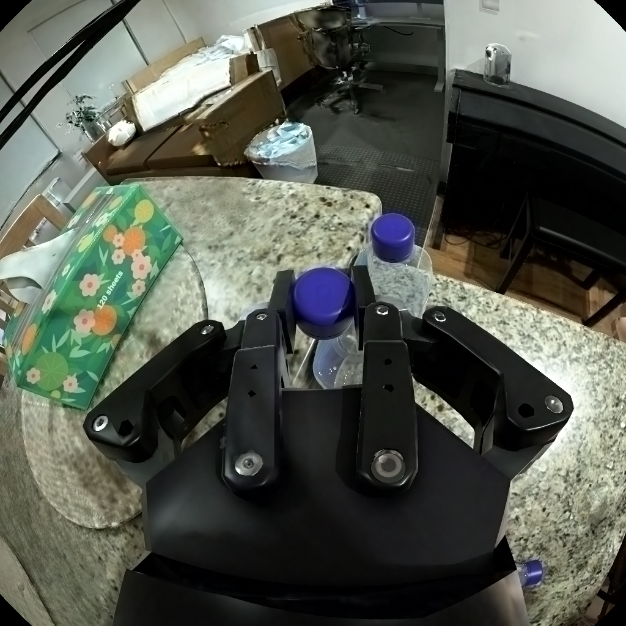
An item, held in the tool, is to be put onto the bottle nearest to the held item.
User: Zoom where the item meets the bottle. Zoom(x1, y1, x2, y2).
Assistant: zoom(260, 230, 420, 390)
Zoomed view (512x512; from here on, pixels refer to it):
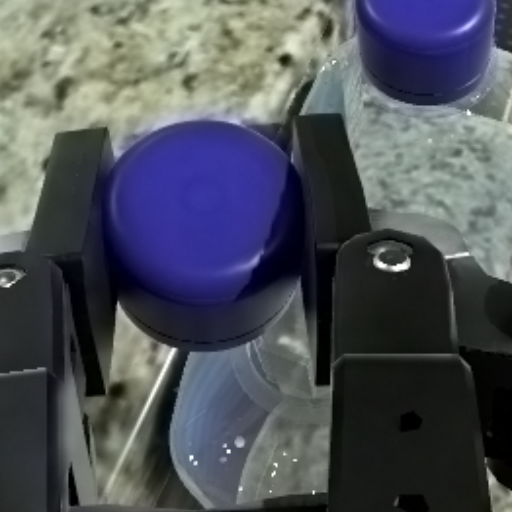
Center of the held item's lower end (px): (204, 264)
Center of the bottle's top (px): (308, 299)
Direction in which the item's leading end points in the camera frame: [0.04, 0.45, 0.89]

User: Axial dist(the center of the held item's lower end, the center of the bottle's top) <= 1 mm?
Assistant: No
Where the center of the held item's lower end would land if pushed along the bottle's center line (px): (223, 310)
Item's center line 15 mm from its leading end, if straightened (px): (184, 217)

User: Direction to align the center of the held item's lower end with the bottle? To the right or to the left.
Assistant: Right

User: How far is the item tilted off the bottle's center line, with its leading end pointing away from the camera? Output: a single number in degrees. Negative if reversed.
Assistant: +2

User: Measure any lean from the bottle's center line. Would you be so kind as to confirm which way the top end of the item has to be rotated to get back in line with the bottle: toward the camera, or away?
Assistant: Away

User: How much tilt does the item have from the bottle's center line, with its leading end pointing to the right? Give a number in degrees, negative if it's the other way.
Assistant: -10

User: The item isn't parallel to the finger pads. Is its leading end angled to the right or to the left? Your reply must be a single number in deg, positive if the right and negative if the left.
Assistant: -2
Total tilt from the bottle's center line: 10°
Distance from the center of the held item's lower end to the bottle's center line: 14.7 mm
